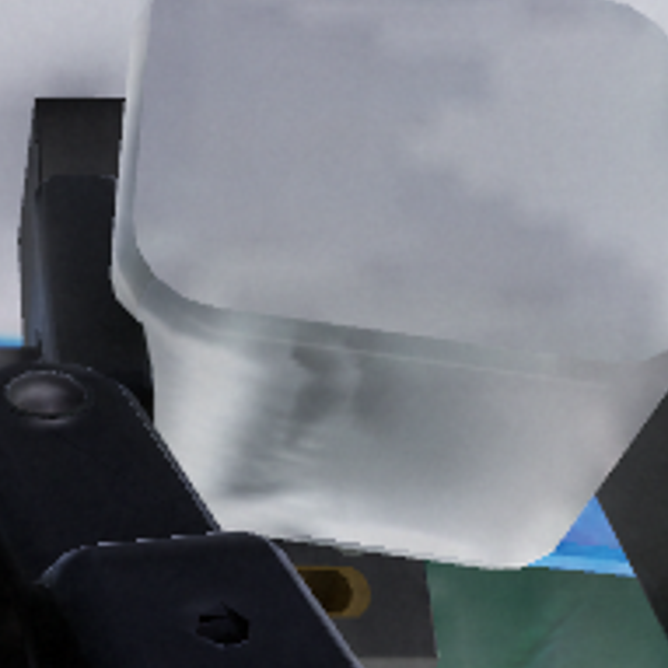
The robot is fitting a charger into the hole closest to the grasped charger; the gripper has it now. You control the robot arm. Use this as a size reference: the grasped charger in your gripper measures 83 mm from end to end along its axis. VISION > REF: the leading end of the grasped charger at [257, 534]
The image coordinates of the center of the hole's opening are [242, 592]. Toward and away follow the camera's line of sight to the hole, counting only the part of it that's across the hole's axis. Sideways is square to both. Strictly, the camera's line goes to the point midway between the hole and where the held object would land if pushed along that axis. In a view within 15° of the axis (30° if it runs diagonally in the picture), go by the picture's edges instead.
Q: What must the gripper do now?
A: Swing the charger's back end 6° away from the camera, pivoting on its leading end. Move the charger 0.7 mm right. Then slide it straight in.

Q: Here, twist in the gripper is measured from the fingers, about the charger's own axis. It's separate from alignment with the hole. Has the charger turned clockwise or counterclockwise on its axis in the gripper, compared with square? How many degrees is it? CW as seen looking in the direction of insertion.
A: clockwise, 5°

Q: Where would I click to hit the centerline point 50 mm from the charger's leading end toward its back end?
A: [344, 339]

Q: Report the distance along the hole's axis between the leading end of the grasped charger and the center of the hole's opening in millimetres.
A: 14.8 mm

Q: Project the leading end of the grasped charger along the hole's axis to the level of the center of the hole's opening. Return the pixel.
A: [235, 591]
